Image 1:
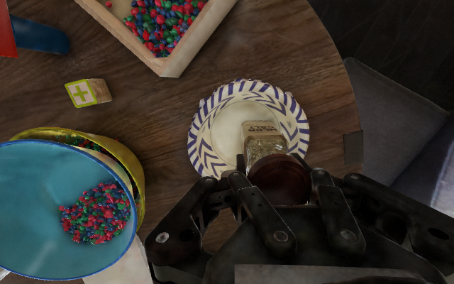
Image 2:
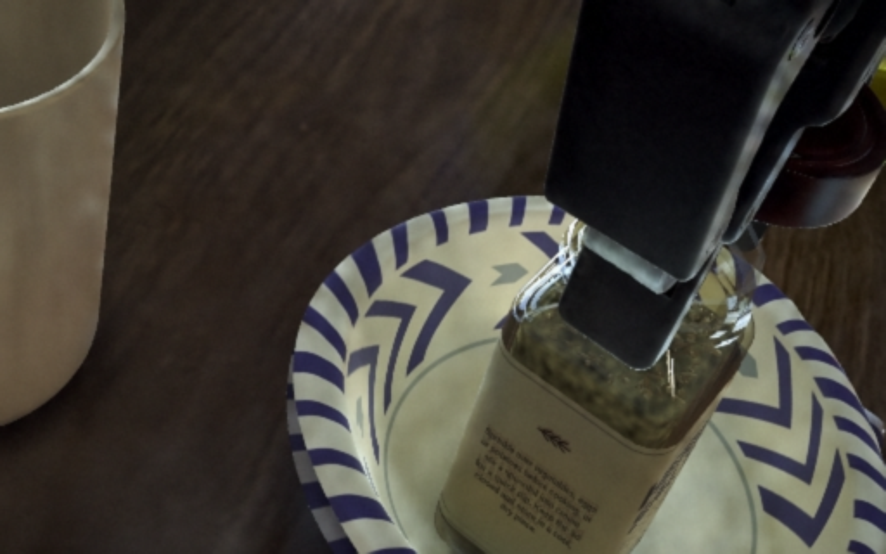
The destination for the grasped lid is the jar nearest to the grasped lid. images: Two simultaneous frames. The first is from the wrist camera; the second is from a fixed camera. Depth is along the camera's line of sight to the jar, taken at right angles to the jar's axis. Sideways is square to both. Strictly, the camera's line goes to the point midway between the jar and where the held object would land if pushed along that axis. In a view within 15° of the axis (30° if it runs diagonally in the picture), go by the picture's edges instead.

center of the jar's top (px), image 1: [271, 170]
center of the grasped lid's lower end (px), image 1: [275, 180]
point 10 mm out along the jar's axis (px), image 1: [274, 176]
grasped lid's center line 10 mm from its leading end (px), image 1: [279, 188]
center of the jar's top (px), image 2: [675, 235]
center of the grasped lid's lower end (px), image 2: [753, 146]
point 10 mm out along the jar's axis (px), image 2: [693, 198]
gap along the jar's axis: 25 mm
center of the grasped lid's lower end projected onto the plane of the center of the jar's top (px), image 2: [704, 243]
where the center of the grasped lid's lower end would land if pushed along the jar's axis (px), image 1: [268, 164]

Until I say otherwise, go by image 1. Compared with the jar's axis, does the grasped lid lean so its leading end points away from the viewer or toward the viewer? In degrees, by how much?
away, 1 degree

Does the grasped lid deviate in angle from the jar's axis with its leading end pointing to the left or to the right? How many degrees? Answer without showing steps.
0 degrees

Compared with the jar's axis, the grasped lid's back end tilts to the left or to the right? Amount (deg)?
0 degrees

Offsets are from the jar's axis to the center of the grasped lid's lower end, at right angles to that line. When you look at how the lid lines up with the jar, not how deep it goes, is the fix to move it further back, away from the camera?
Yes

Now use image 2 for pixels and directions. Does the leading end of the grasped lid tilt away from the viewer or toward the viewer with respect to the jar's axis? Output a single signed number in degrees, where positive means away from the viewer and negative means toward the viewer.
0

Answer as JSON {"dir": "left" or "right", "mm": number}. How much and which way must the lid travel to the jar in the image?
{"dir": "left", "mm": 6}
